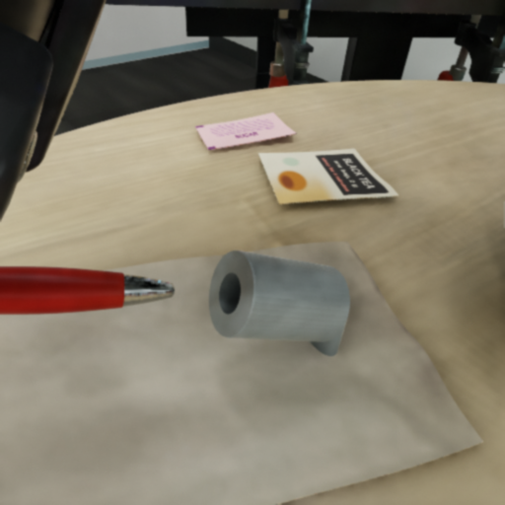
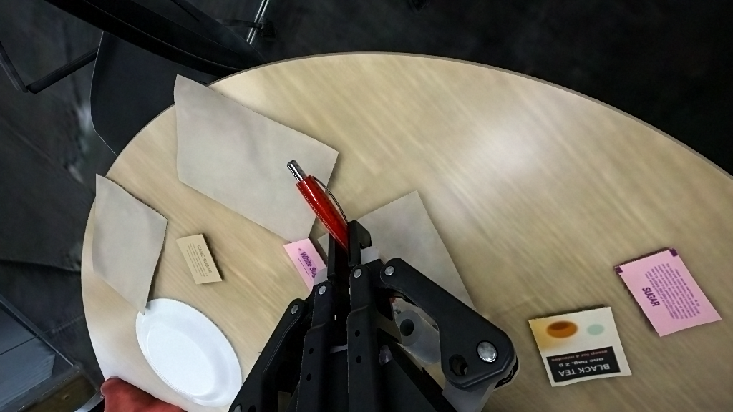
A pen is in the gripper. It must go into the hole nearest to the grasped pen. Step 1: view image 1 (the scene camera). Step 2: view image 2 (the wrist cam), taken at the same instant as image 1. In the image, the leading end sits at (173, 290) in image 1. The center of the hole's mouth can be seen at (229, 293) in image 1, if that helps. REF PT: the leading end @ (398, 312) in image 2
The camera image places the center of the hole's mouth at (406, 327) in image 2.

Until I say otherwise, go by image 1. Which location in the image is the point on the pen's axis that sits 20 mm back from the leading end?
(105, 290)
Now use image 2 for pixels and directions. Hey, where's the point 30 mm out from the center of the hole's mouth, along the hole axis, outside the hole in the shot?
(386, 311)
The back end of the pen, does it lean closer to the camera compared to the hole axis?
no
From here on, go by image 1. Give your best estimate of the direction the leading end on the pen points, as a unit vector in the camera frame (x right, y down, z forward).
[0.93, 0.03, 0.37]
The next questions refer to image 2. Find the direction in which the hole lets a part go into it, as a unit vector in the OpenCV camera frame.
[0.60, 0.65, 0.46]
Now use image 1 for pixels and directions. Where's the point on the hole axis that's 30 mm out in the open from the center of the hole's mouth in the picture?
(138, 283)
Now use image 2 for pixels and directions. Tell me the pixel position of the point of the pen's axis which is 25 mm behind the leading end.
(383, 290)
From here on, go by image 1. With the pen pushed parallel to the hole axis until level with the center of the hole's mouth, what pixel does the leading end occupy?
(220, 295)
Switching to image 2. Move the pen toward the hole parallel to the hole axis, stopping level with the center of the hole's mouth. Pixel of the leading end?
(409, 320)
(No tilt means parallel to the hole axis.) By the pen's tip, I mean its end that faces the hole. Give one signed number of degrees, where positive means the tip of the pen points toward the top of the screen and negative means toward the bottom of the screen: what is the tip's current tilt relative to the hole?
-12
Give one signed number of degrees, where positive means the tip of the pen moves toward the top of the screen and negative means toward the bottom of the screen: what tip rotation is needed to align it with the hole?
12
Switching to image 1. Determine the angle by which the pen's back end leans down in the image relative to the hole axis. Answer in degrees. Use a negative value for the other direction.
6
